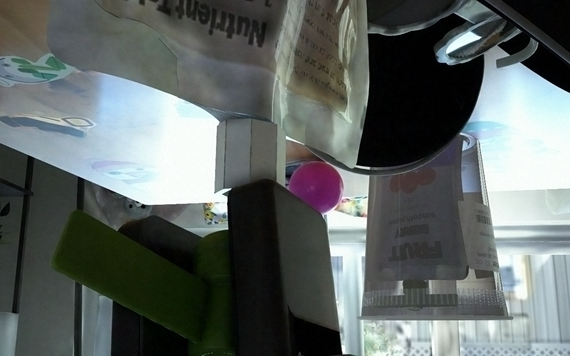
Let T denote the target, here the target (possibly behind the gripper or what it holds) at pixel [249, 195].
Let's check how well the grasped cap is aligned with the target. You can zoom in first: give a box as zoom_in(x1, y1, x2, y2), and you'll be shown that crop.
zoom_in(100, 66, 390, 356)
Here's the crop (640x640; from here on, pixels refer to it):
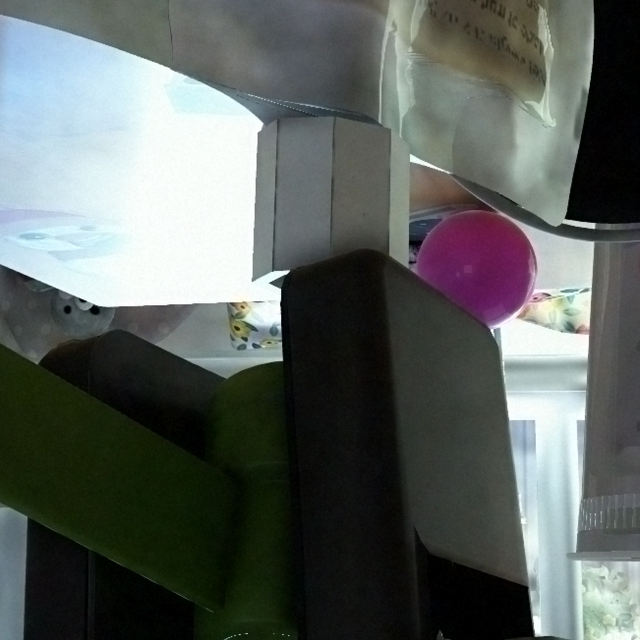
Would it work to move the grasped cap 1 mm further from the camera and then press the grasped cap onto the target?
No. That move goes the wrong way. Tilt the grasped cap's back end 8 degrees to the right and 25 degrees further from the camera, pivoting on its leading end. Shift the grasped cap 1 mm nearer to the camera. Then push it straight on.
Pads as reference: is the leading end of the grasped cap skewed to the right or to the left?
right
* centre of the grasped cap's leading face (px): [324, 419]
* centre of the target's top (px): [330, 285]
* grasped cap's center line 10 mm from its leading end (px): [302, 533]
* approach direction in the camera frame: [0.01, -0.97, 0.23]
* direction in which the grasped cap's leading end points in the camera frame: [0.12, -0.78, 0.61]
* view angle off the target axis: 78 degrees
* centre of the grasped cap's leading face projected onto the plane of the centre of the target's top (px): [326, 286]
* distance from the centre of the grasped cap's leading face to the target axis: 1 mm
